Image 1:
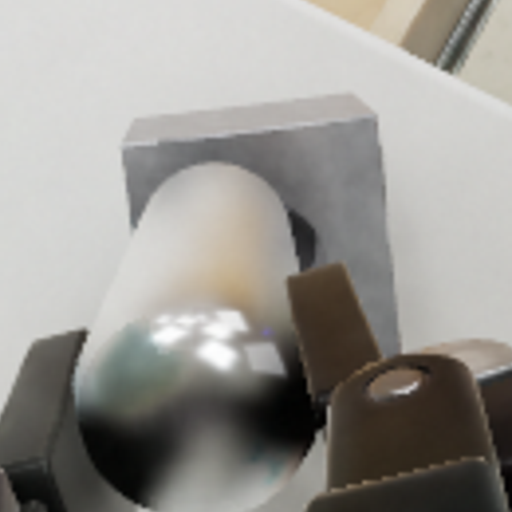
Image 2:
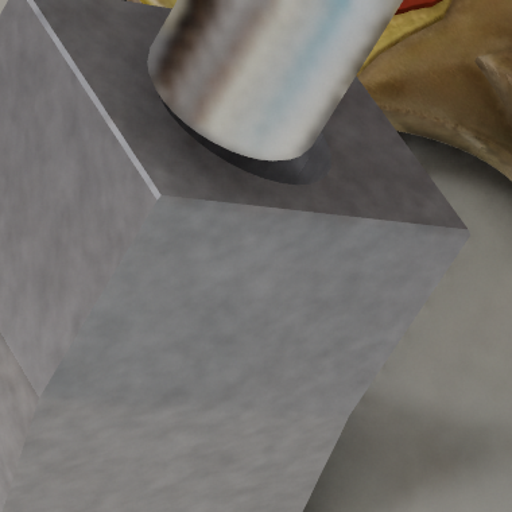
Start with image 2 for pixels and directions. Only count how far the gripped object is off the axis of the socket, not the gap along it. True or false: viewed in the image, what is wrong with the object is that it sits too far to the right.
False
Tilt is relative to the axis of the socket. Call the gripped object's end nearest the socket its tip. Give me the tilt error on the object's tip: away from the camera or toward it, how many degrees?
Away from the camera, 2.0°
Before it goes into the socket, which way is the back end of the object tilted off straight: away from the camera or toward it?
The back end is tilted 2.0° toward the camera.
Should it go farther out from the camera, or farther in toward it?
Farther out from the camera, 10.5 mm.
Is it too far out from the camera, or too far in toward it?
Too far in toward the camera, 10.5 mm.
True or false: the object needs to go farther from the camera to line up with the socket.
True
